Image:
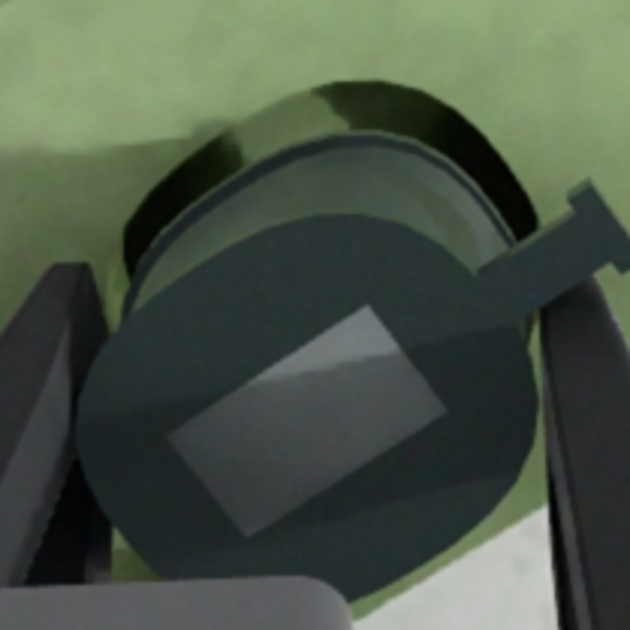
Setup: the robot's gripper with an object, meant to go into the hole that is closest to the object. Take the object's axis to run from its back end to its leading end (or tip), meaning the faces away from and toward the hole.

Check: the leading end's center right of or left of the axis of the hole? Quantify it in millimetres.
0 mm
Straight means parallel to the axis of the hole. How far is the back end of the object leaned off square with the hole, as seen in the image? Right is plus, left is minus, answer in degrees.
-3°
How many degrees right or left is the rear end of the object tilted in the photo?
3° left.
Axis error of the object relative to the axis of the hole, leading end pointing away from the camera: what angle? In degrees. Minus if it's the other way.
-1
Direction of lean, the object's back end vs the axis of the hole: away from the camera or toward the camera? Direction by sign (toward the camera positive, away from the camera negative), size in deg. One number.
-1
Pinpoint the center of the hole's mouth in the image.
(328, 285)
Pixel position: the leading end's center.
(327, 316)
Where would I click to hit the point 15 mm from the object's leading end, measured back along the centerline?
(312, 392)
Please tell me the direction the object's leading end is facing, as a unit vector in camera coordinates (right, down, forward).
[0.01, -0.28, 0.96]
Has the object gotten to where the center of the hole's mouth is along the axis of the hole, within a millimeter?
no
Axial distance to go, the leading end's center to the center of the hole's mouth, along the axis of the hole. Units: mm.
7 mm
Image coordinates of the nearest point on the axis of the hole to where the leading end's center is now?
(326, 314)
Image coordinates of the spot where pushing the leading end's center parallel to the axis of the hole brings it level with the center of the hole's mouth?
(329, 286)
